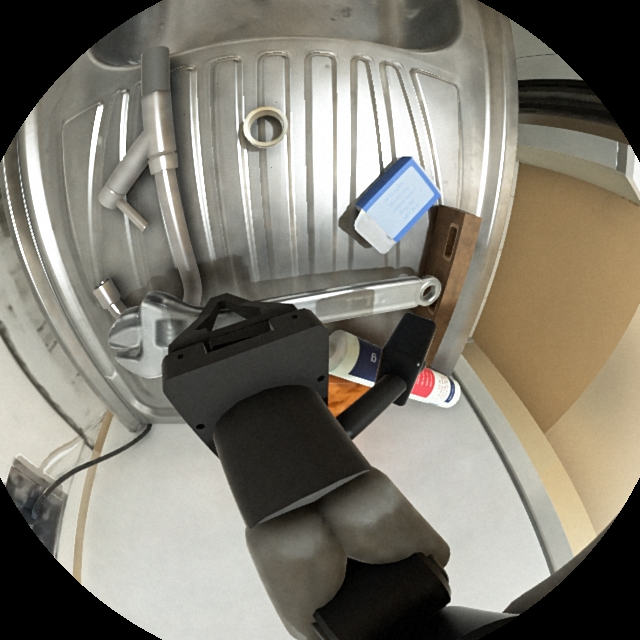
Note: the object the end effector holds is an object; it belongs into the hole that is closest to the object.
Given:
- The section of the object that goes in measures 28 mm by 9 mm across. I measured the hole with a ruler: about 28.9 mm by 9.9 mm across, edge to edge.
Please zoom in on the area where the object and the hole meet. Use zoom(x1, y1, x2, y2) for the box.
zoom(320, 190, 460, 330)
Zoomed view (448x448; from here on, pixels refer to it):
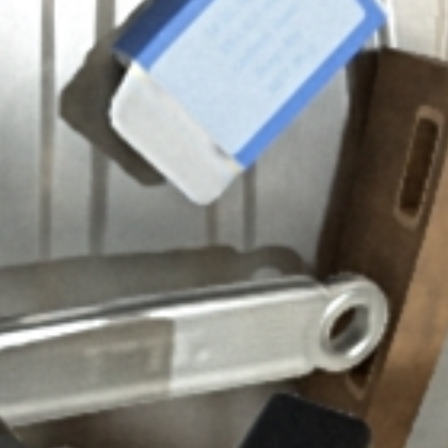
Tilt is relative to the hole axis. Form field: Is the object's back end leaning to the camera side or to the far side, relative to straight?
The back end leans 2° to the camera side.
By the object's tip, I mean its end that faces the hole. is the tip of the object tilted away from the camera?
yes
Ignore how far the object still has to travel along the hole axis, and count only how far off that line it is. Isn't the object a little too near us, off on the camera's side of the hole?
Yes
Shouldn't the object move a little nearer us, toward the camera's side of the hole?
No
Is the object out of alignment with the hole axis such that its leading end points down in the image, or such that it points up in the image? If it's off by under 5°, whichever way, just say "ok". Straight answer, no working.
Up
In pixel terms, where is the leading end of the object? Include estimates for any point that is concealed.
[379, 316]
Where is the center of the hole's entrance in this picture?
[367, 345]
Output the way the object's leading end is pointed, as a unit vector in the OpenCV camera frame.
[0.97, -0.17, 0.19]
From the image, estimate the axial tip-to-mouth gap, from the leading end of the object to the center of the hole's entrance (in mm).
1.9
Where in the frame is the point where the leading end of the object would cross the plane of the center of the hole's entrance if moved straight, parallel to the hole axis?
[384, 316]
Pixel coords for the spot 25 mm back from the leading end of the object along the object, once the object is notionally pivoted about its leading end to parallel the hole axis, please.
[311, 316]
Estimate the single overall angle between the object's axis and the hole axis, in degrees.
7
